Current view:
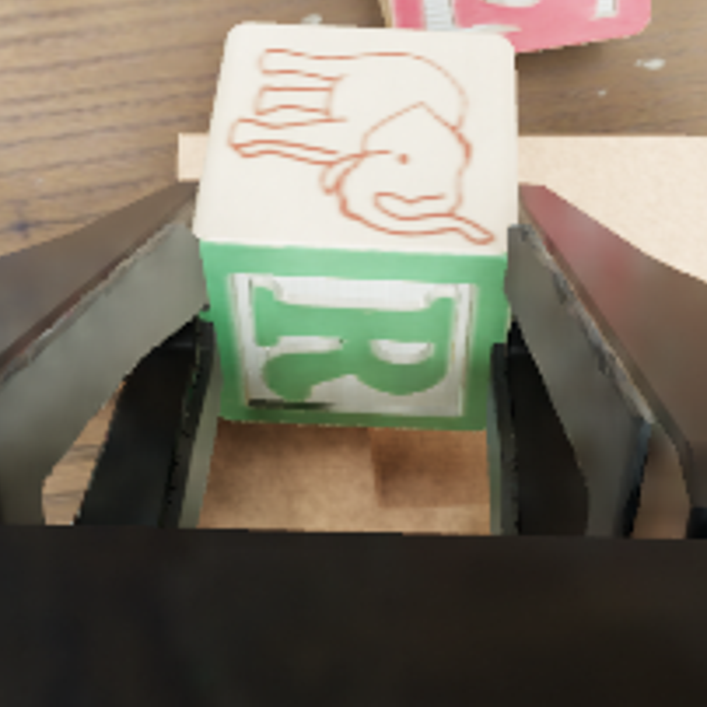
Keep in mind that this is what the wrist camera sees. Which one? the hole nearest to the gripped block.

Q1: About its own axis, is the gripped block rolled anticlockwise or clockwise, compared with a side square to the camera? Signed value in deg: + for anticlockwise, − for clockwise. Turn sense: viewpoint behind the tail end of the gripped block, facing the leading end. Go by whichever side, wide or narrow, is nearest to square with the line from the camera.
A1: -3.3

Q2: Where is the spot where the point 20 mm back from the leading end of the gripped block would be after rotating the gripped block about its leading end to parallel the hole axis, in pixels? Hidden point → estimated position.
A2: [387, 218]

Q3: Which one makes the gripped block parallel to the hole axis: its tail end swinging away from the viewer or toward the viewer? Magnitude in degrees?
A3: toward, 4.5 degrees

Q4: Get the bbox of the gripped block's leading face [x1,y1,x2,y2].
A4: [215, 210, 493, 435]

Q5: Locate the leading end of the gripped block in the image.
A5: [362, 315]

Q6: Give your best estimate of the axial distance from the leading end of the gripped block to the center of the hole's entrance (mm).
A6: 9.9 mm

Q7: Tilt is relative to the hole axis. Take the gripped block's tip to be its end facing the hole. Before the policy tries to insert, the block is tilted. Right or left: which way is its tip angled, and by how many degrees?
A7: Right, 9.1 degrees

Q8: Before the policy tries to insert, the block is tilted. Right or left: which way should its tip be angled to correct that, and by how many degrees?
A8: Left, 9.1 degrees

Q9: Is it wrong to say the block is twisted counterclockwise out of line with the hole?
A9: Yes

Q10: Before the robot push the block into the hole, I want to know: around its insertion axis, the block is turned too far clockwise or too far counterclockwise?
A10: Too far clockwise

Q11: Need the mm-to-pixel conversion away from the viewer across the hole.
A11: 7.3

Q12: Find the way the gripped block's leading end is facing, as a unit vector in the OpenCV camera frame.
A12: [-0.03, 0.64, 0.77]

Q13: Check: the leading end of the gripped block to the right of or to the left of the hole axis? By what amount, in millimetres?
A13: left, 16.8 mm

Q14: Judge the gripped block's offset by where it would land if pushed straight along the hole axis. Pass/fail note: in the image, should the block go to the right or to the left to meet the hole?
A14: To the right

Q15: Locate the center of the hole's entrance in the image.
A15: [491, 381]

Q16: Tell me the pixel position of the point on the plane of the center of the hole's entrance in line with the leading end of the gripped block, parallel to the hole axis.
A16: [352, 356]

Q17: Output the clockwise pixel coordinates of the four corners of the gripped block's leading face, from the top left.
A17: [247, 210], [491, 221], [493, 435], [215, 422]
